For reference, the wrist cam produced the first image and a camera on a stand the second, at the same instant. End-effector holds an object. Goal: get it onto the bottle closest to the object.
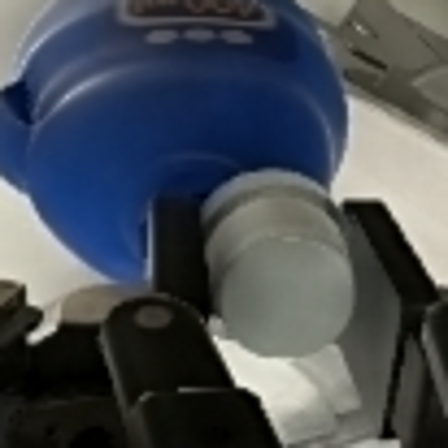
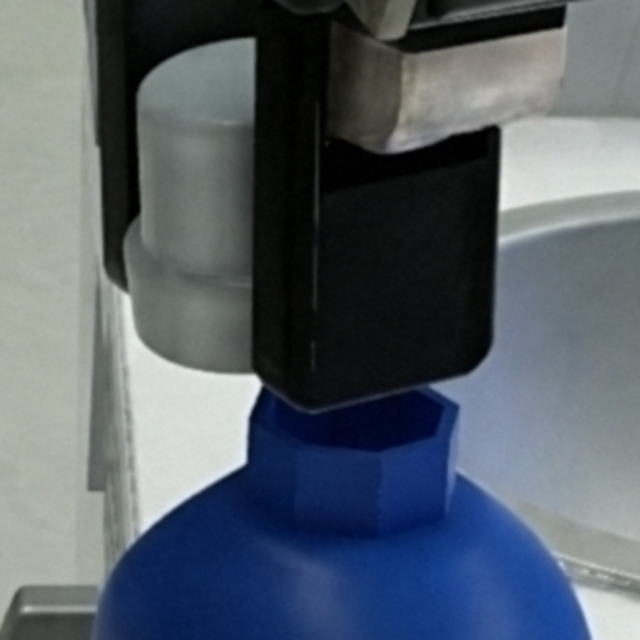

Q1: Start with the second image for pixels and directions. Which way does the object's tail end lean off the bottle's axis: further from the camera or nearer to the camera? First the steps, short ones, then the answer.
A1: If it were straight, the object would be seen about 66° from end-on
It's seen about 62° from end-on
Its tail end leans 66 - 62 = 4° nearer to the camera, so its leading end points further from the camera
Final answer: Nearer
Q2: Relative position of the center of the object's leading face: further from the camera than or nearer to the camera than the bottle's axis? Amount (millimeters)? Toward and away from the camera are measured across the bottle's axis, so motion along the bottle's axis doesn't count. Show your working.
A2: The second image: leading end at (269, 312), bottle at (354, 410)
The first image: leading end at (268, 246), bottle at (199, 244)
Let g be the gap along the axis, d the offset away from the second image's camera, and s the offset to the right in the second image
s ≈ -8.1 mm
In the second image it looks 8.6 mm out along the axis: 0.91 g + 0.42 d + 0.01 s = 8.6
In the first image it looks 10.6 mm across the axis (right is positive): 0.76 d - 0.65 s = 10.6
Solving: g = 6.3 mm, d = 7.0 mm
Final answer: Further, 7.0 mm
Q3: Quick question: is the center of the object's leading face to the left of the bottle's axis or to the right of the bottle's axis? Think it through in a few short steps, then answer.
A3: Leading end at (269, 312), bottle at (354, 410)
Gap along the axis ≈ 6.3 mm
Pushed straight on, it lands at (267, 375)
Its miss has a component of 88.4 px to the left
Scale that way ≈ 10.9 px/mm
Offset = 88.4 / 10.9 = 8.1 mm
Final answer: Left
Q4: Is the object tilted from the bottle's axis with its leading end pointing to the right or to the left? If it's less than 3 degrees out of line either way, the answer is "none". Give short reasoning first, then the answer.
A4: Leading end at (269, 312)
20 mm back along its center line: (248, 115)
If it were straight, that would be at (277, 108)
The difference has a component of 28.0 px to the left
At about 11.18 px/mm, that's 28.0 / 11.18 = 2.5 mm
Its tail end leans asin(2.5 / 20) = 7° that way, so its leading end points to the right
Final answer: Right
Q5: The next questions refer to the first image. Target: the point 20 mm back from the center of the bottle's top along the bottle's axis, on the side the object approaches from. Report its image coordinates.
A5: (205, 304)
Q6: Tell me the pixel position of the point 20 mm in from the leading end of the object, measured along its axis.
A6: (283, 289)
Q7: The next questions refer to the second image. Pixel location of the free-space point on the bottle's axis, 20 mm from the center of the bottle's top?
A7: (363, 207)
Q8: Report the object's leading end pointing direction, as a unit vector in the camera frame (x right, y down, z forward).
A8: [0.07, 0.86, 0.50]
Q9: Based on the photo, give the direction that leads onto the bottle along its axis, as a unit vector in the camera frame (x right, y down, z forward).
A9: [-0.06, 0.90, 0.42]
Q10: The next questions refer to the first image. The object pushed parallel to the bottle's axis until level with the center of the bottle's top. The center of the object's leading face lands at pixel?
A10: (264, 228)
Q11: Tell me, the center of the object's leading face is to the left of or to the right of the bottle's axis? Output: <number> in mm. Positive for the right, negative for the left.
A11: 10.7
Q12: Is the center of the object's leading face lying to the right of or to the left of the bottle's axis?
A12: Right
